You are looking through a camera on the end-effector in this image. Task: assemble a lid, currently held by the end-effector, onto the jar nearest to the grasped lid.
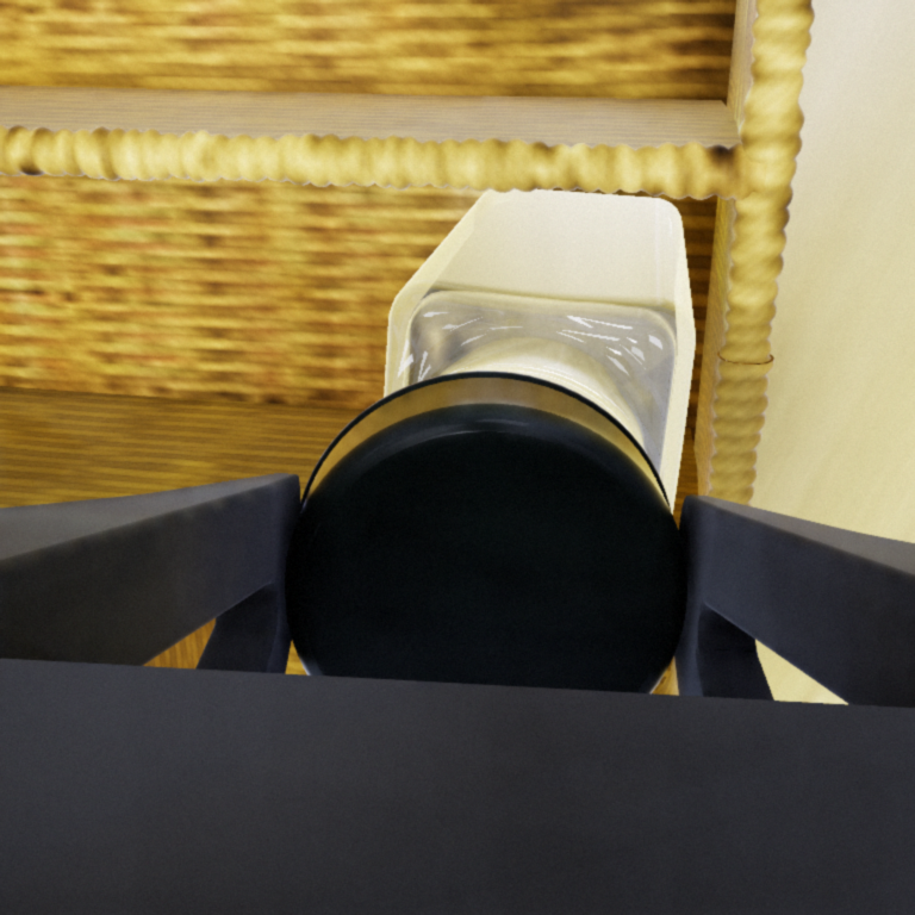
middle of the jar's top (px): (512, 502)
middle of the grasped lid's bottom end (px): (484, 552)
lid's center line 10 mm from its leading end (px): (485, 590)
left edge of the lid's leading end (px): (299, 507)
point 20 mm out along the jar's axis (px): (490, 583)
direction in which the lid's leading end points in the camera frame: [0.01, -0.33, 0.94]
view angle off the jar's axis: 26.3°
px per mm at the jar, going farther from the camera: 7.3
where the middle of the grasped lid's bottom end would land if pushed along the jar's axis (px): (495, 514)
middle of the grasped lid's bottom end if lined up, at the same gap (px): (502, 539)
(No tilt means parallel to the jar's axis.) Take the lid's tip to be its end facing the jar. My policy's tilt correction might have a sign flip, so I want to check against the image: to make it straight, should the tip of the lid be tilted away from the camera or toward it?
The tip should be tilted toward the camera.
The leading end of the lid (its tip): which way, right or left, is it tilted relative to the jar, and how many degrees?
Left, 7.6°
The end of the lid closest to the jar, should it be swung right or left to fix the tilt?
It should be swung right.
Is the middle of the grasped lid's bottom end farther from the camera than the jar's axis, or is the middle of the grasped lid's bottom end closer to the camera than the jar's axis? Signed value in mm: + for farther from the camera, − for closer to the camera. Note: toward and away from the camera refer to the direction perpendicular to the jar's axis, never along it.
2.3
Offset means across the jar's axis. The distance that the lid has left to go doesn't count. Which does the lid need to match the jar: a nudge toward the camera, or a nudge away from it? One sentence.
It needs a nudge toward the camera.
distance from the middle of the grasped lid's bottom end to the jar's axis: 2.8 mm
